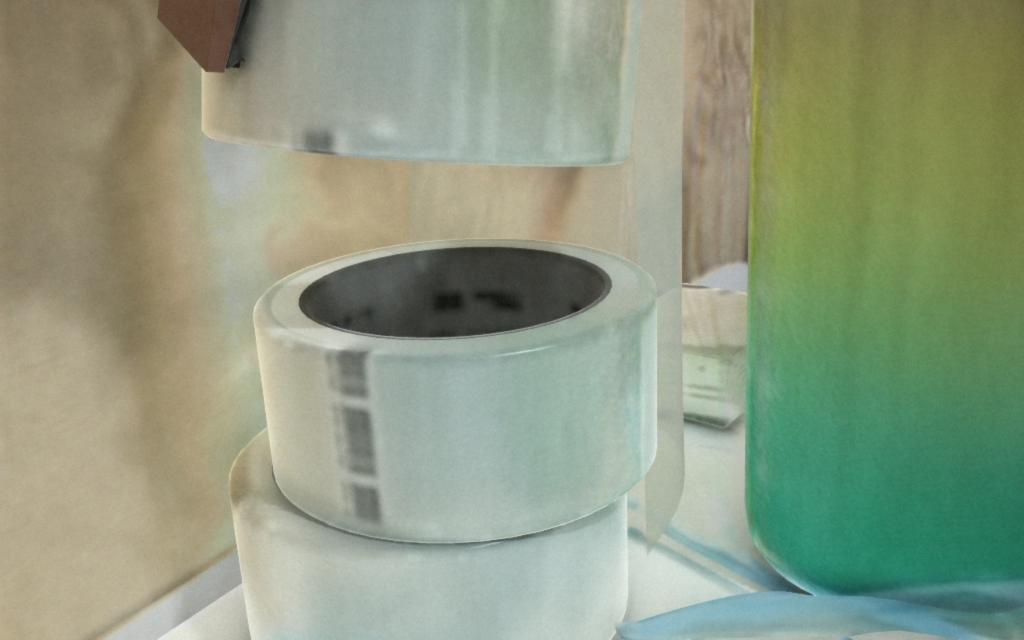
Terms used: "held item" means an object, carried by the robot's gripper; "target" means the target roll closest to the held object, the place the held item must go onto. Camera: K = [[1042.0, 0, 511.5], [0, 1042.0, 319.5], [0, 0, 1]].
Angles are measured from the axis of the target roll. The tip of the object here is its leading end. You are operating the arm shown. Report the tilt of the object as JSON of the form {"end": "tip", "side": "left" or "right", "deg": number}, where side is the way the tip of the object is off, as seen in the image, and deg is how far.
{"end": "tip", "side": "left", "deg": 6.9}

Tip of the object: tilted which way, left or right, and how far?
6.9° to the left

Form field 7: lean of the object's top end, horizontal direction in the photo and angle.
Right, 6.9°

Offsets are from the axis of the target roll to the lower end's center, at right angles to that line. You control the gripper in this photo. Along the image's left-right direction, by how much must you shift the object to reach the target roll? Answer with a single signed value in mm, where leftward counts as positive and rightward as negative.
-6.9 mm

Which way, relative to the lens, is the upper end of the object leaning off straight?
Away from the lens

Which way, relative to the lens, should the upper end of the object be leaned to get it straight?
Toward the lens

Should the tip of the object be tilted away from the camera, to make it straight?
Yes

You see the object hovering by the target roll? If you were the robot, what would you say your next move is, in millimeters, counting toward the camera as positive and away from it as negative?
+6.0 mm
